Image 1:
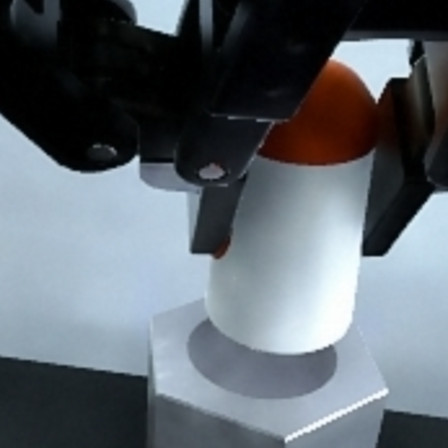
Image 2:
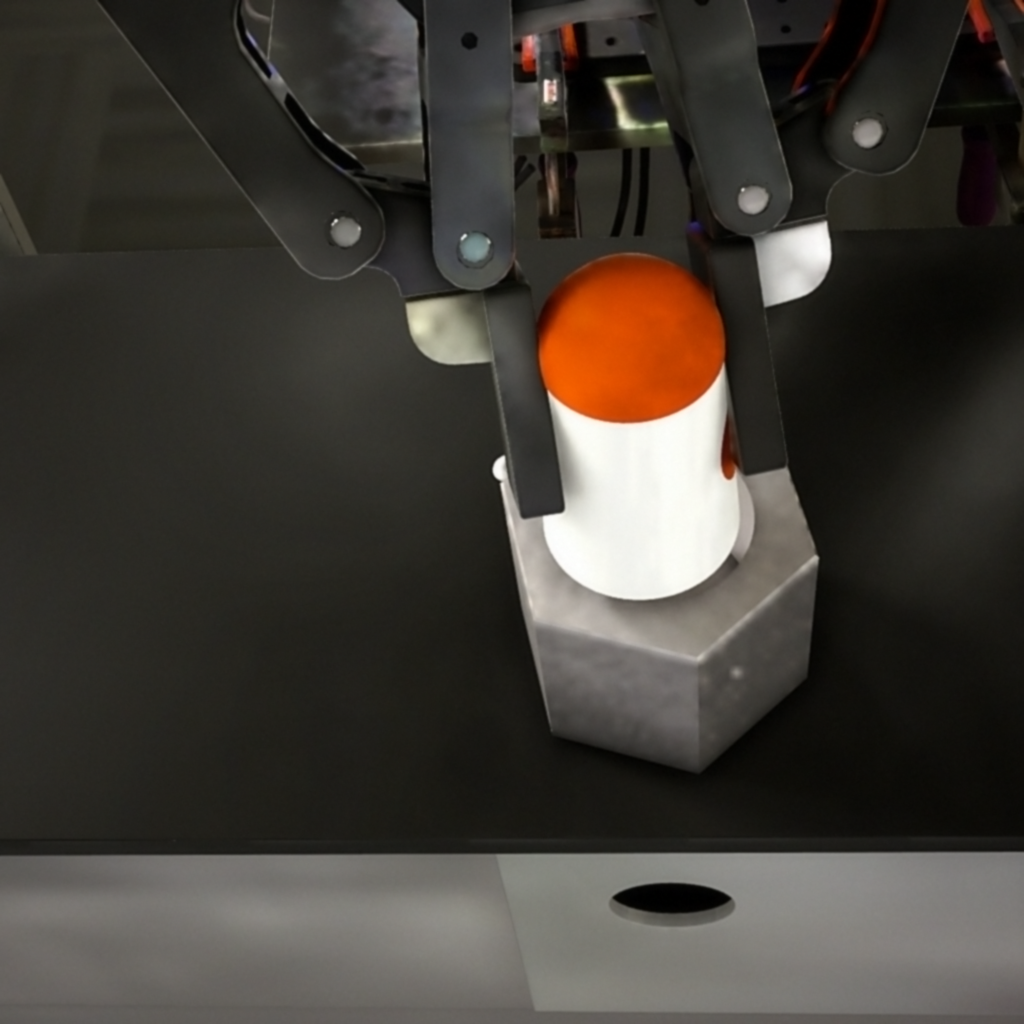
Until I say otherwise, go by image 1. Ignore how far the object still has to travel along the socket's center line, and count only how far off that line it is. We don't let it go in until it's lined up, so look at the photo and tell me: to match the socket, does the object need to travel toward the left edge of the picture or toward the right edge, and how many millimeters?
Toward the left edge, 2.3 mm

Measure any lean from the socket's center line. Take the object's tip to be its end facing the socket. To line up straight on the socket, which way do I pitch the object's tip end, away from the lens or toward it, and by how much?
Toward the lens, 4°

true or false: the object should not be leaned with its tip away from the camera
true

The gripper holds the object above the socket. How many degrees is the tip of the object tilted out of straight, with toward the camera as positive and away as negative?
-4°

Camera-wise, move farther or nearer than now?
Nearer

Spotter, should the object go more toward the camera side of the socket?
Yes

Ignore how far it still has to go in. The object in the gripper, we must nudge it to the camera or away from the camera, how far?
To the camera, 5.9 mm.
